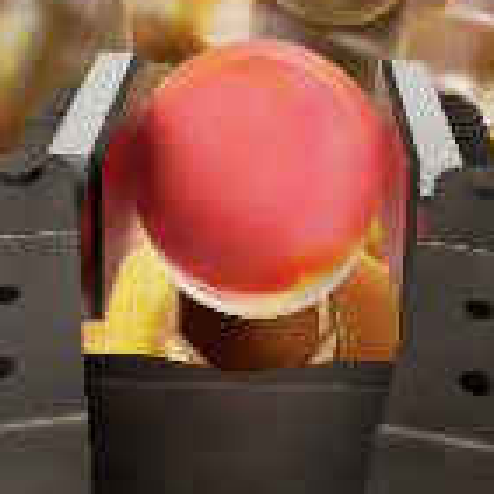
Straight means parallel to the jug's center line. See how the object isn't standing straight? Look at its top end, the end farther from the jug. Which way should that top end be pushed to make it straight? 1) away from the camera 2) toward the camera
1

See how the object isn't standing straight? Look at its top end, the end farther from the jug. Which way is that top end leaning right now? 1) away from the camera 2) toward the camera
2

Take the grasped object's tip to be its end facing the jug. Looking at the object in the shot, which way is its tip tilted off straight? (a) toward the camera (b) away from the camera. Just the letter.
b

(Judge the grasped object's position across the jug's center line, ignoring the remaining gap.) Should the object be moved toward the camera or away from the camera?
toward the camera
